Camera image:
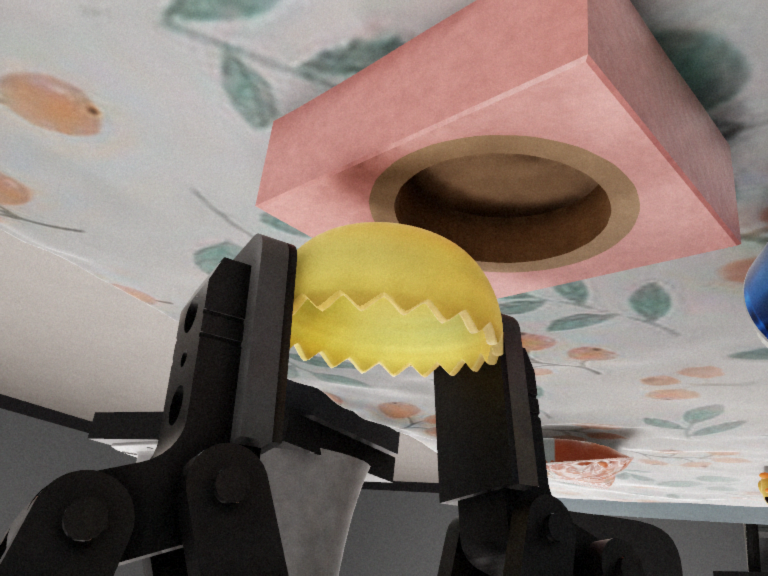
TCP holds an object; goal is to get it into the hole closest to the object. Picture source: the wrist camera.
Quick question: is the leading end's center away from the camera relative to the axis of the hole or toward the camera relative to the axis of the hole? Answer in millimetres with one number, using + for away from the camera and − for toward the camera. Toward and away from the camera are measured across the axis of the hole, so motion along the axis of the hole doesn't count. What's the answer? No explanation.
-5.7

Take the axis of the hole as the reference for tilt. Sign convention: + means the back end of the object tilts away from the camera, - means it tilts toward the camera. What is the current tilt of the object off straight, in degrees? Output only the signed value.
+3

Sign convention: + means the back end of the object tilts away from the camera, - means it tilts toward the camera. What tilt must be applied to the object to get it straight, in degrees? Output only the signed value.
-3

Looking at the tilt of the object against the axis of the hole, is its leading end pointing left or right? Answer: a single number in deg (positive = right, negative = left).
-1

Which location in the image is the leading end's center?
[390, 247]

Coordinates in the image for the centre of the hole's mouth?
[499, 215]

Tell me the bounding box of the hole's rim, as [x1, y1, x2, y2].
[394, 153, 610, 262]

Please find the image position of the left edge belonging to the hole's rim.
[394, 208]

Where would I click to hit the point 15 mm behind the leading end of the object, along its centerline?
[383, 316]

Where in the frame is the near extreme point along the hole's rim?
[513, 153]

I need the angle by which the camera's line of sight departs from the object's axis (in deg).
66

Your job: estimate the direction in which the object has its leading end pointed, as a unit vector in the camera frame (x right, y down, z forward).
[0.10, -0.93, 0.35]

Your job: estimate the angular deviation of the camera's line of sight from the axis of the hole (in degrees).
60

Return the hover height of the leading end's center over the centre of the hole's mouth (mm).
12.7

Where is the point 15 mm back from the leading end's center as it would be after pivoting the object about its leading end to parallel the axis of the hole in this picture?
[382, 315]

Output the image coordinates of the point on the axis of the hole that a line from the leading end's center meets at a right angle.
[497, 268]

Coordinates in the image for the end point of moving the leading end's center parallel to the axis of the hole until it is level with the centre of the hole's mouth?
[396, 194]
